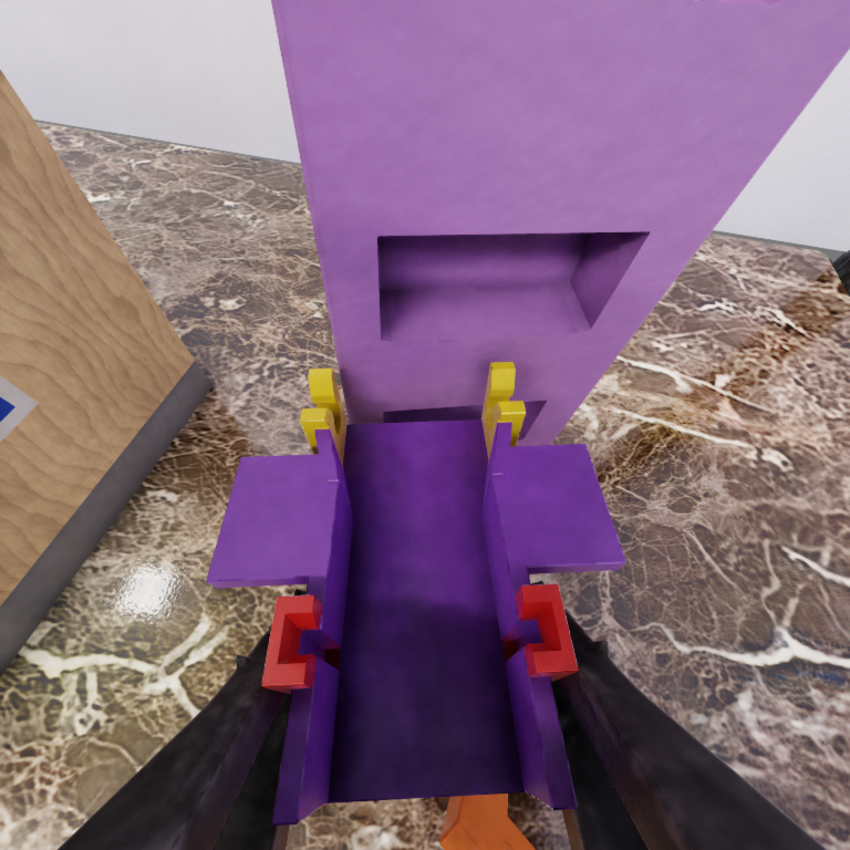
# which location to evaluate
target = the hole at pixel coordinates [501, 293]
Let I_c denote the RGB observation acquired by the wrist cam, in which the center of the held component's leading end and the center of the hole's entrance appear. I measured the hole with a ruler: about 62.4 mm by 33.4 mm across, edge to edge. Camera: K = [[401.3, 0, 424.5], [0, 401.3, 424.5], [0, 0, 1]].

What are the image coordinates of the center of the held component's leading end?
[413, 398]
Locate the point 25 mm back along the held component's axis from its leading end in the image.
[415, 466]
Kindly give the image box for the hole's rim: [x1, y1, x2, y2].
[377, 231, 650, 343]
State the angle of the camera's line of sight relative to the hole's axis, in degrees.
46°
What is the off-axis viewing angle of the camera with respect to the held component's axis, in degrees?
49°
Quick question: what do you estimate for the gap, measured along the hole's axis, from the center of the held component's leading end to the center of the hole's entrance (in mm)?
8 mm
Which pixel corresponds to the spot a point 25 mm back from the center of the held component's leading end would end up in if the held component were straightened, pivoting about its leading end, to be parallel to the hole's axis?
[423, 472]
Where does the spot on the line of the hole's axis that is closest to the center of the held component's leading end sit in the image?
[509, 315]
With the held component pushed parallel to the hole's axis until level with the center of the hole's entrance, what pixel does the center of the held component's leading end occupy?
[410, 377]
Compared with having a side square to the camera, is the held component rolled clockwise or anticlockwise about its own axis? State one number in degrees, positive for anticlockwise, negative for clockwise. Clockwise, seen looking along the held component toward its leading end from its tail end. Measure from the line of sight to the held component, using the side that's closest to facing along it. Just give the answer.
+1
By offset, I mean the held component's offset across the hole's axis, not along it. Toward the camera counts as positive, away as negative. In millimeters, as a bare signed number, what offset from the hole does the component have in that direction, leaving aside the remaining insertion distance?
-27
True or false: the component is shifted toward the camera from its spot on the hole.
False
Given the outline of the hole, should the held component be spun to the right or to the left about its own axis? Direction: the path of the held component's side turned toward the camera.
Right
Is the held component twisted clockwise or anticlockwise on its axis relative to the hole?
Anticlockwise
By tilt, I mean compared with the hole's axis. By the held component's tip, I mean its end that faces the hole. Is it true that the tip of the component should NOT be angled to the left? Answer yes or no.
no
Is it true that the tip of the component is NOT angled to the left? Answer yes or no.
yes
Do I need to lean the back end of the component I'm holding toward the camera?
No.
